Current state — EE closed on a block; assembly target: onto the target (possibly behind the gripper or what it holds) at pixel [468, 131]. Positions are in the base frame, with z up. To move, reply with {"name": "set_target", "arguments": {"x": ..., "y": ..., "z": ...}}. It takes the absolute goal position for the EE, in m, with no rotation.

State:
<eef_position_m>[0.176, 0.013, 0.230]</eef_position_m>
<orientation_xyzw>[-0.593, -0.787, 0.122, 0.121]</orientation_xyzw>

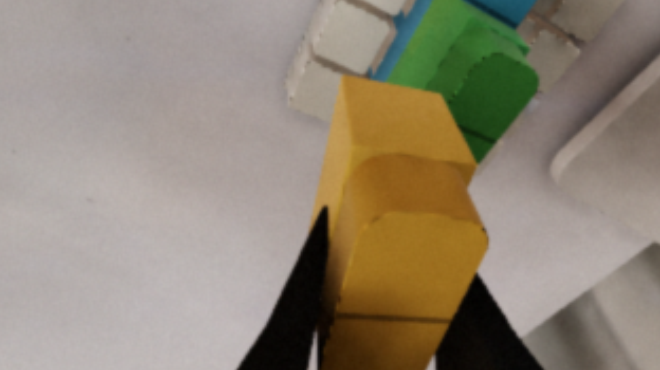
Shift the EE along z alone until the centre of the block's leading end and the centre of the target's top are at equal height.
{"name": "set_target", "arguments": {"x": 0.176, "y": 0.013, "z": 0.207}}
